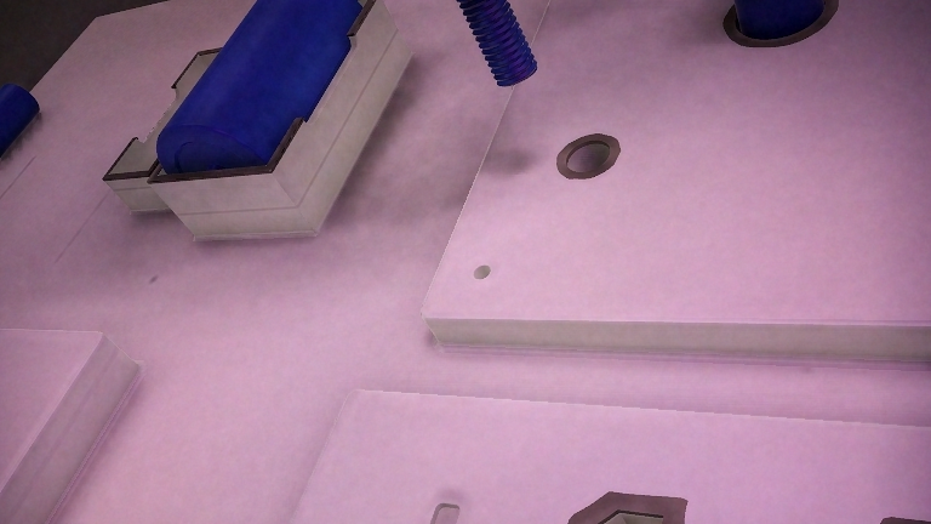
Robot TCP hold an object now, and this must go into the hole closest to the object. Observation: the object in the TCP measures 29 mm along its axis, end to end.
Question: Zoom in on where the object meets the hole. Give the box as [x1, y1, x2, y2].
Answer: [420, 0, 710, 290]
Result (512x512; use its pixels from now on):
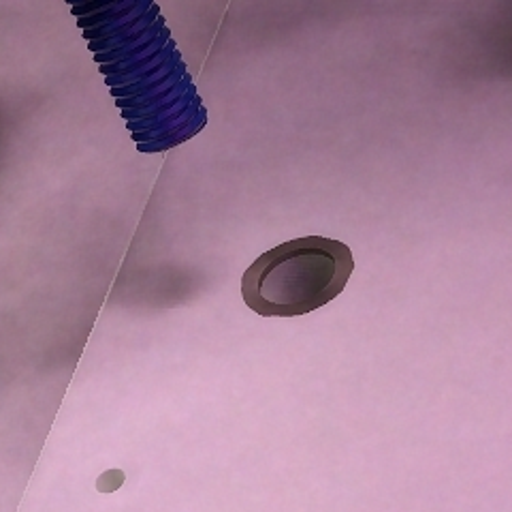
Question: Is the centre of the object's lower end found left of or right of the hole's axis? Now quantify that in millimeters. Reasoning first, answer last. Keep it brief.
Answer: Lower end at (173, 134), hole at (296, 275)
Gap along the axis ≈ 20.4 mm
Pushed straight in, it lands at (236, 277)
Its miss has a component of 56.0 px left
Scale that way ≈ 9.1 px/mm
Offset = 56.0 / 9.1 = 6.2 mm
Answer: Left, 6.2 mm
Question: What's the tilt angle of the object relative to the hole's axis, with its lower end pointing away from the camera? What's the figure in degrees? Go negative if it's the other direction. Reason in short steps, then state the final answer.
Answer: Lower end at (173, 134)
10 mm back along its center line: (135, 47)
If it were straight, that would be at (138, 55)
The difference has a component of 11.3 px farther from the camera
At about 5.04 px/mm, that's 11.3 / 5.04 = 2.2 mm
Its top leans asin(2.2 / 10) = 13° that way, so its lower end points closer to the camera
Answer: -13
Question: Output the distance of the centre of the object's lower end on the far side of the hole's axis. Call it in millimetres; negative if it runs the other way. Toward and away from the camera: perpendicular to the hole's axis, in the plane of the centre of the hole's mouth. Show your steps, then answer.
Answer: Lower end at (173, 134), hole at (296, 275)
Gap along the axis ≈ 20.4 mm
Pushed straight in, it lands at (236, 277)
Its miss has a component of 22.6 px farther from the camera
Scale that way ≈ 5.63 px/mm
Offset = 22.6 / 5.63 = 4.0 mm
Answer: 4.0
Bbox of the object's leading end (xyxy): [137, 113, 210, 156]
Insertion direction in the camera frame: [0.39, 0.64, 0.66]
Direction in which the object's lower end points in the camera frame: [0.42, 0.77, 0.48]
